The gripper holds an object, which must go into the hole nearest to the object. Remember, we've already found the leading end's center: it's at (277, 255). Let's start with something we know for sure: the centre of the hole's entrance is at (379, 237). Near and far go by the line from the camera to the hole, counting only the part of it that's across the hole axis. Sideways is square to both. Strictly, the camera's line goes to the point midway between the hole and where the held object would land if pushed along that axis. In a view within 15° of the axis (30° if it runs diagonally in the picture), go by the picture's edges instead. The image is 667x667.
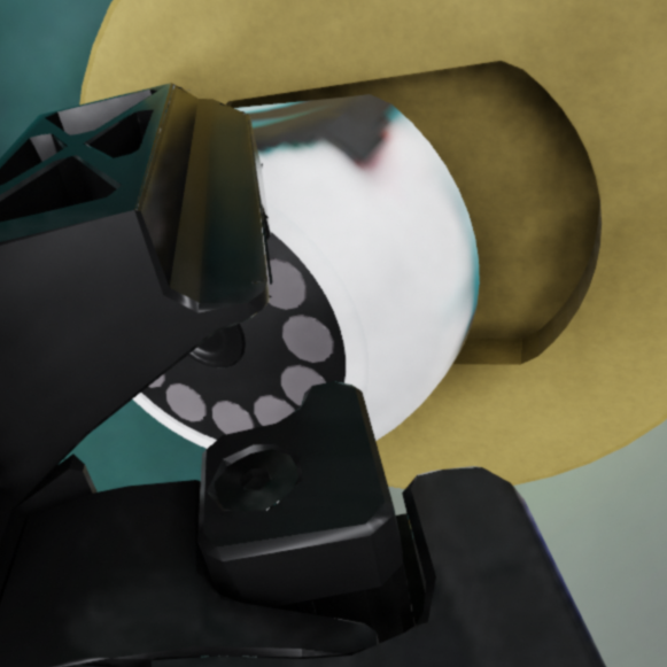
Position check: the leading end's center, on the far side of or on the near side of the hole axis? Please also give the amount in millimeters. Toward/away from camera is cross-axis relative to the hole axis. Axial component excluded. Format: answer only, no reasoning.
10 mm to the far side

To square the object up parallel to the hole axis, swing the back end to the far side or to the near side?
Near side

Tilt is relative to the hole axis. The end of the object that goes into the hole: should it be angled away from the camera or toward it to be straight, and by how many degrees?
Away from the camera, 6°

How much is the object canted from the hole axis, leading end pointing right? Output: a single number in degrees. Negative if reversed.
+6

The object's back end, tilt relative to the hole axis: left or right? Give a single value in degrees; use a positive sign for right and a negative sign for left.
-6

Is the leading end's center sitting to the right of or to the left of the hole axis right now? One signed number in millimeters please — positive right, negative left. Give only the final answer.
-16

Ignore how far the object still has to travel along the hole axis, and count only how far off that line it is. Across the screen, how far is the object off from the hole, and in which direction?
16 mm to the left

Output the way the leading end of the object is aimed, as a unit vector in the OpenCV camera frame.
[0.45, -0.52, 0.72]

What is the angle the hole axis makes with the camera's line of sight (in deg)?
28

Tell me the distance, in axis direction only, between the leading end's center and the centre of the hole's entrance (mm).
9

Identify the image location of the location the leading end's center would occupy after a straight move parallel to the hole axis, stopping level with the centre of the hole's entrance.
(291, 235)
